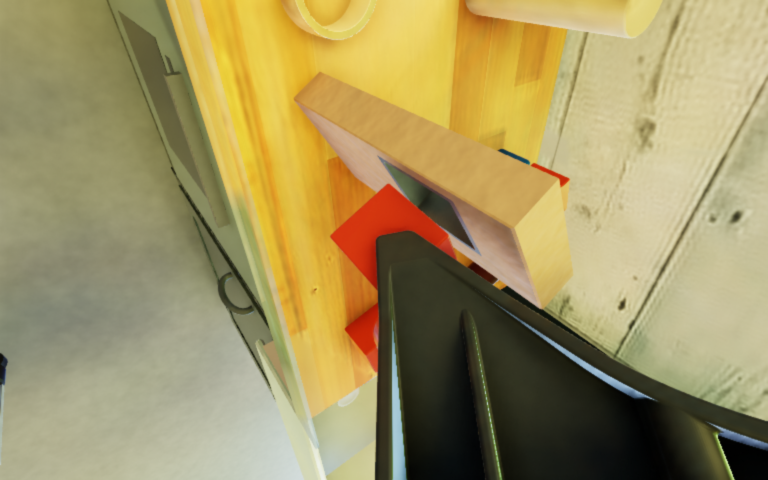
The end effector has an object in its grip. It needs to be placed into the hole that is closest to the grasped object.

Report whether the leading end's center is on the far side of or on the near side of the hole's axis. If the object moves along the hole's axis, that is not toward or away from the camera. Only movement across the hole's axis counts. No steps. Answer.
near side

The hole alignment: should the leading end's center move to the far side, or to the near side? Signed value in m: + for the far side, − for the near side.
0.008

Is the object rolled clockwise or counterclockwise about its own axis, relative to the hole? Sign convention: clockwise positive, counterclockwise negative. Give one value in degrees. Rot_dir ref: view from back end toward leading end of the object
8

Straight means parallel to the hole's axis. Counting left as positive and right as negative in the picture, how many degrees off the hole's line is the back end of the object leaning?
5°

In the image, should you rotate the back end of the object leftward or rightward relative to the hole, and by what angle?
Rightward, 5°

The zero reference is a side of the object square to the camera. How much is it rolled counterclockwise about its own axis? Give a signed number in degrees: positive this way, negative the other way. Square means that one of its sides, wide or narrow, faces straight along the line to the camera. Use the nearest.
29
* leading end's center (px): [426, 226]
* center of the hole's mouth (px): [429, 206]
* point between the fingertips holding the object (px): [404, 249]
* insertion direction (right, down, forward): [0.68, -0.73, 0.08]
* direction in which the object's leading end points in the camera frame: [0.74, -0.67, 0.08]
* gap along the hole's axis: 0.008 m
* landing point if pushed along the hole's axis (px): [441, 210]
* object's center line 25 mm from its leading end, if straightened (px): [378, 277]
